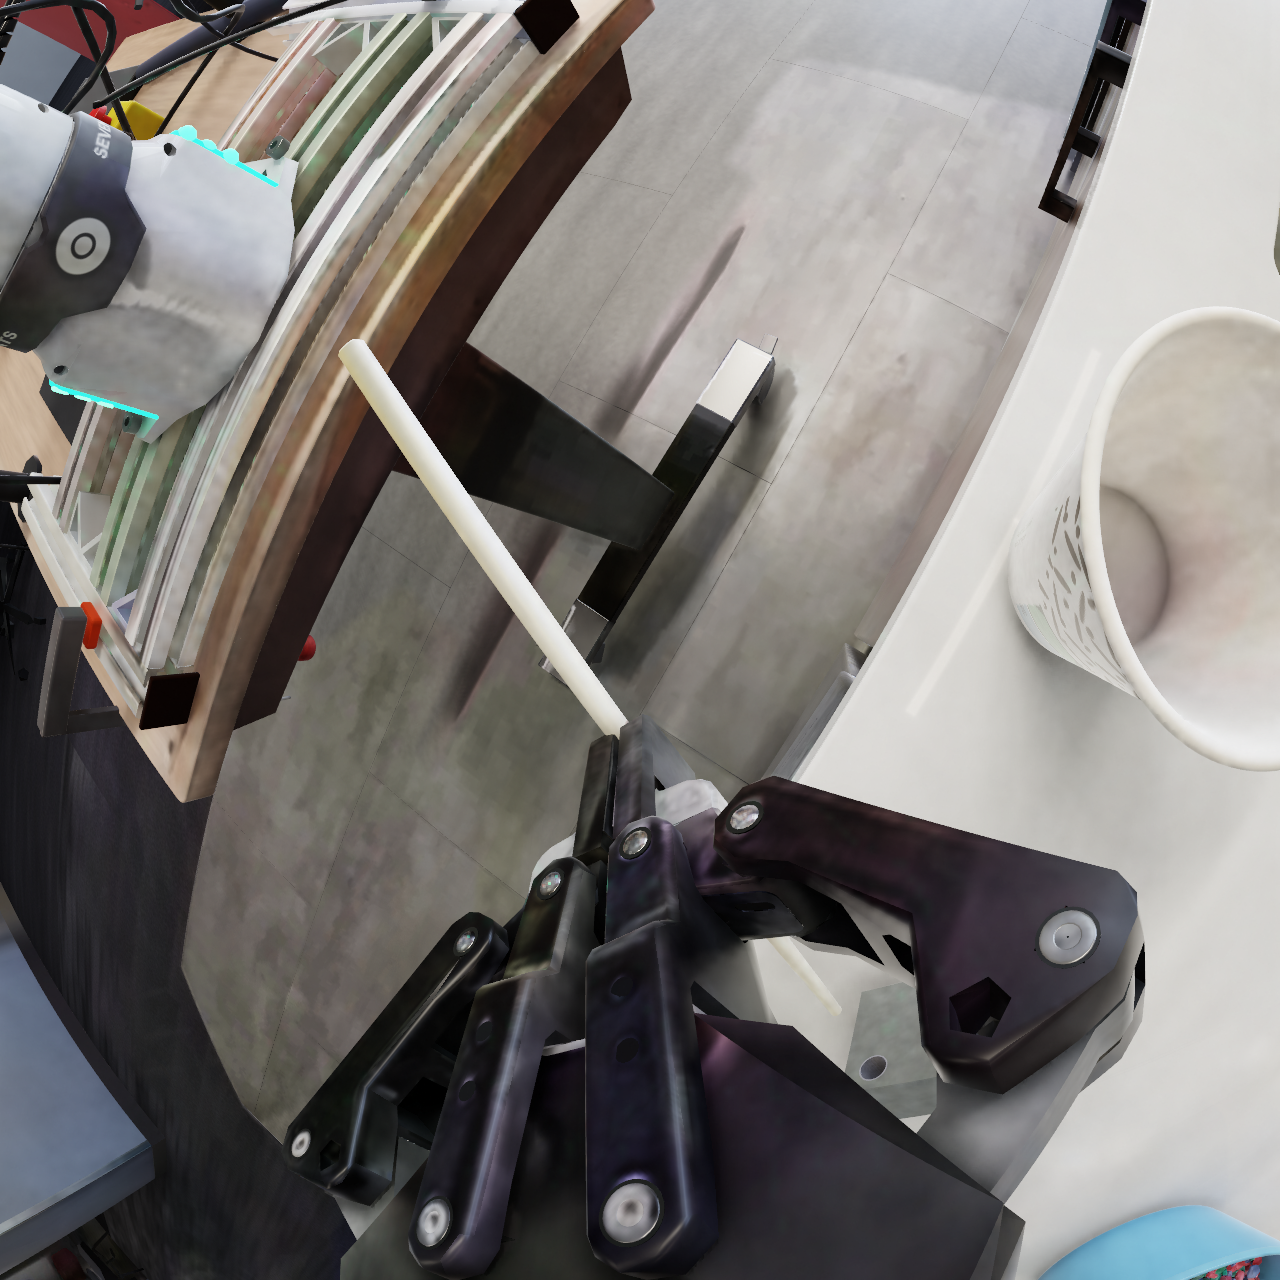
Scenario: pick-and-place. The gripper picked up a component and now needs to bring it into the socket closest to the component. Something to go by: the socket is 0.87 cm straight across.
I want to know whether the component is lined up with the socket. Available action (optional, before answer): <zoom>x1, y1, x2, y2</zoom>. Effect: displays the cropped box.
<zoom>760, 950, 910, 1100</zoom>
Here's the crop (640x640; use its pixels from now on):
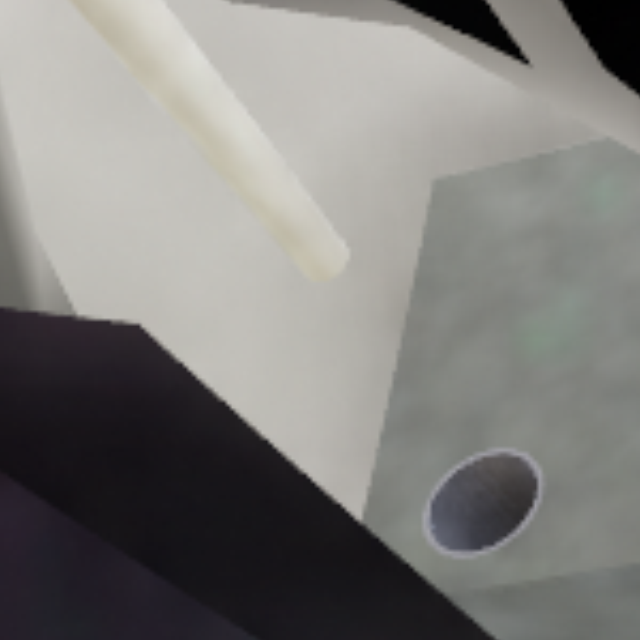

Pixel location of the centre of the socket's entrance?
(482, 502)

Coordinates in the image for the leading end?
(328, 265)

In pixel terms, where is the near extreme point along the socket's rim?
(510, 534)

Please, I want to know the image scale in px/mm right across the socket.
13.9

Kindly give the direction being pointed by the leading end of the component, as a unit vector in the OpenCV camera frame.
[0.55, 0.80, 0.24]

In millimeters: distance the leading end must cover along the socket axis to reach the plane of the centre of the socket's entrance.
23.6 mm

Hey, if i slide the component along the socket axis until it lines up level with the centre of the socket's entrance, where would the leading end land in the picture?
(467, 430)

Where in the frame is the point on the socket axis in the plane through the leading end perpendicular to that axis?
(342, 338)

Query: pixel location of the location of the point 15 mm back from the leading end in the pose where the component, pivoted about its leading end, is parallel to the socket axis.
(229, 145)

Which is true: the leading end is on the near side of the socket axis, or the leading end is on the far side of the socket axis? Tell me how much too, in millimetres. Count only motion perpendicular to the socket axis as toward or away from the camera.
7.1 mm to the far side

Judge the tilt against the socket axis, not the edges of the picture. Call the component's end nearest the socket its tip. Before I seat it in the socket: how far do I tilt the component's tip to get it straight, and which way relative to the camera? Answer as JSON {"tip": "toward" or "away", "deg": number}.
{"tip": "toward", "deg": 8}
